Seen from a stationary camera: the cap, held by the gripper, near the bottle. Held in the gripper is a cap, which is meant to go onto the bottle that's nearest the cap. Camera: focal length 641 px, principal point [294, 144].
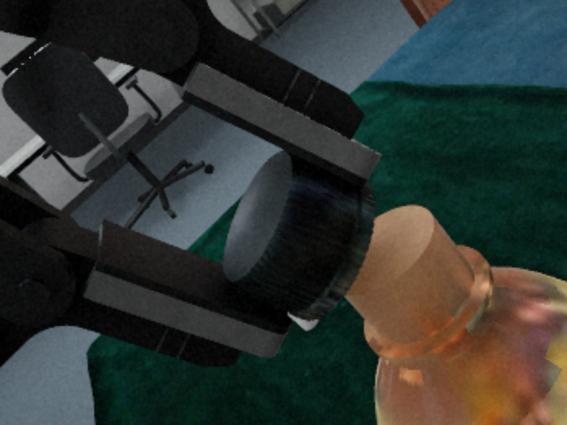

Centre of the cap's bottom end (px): [330, 247]
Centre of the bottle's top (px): [381, 247]
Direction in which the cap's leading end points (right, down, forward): [0.85, 0.41, 0.32]
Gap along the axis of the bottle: 8.8 mm
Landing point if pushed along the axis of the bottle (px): [356, 276]
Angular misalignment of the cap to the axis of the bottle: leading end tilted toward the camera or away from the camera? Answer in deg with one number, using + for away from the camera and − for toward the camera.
1
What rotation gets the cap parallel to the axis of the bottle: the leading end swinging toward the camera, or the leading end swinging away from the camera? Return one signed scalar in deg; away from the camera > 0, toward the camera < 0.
-1
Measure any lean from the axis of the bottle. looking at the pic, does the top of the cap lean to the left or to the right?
left
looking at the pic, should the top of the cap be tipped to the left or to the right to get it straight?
right
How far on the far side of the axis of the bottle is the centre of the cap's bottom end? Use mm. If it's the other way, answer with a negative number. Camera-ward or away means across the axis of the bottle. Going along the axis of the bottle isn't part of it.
-2.2
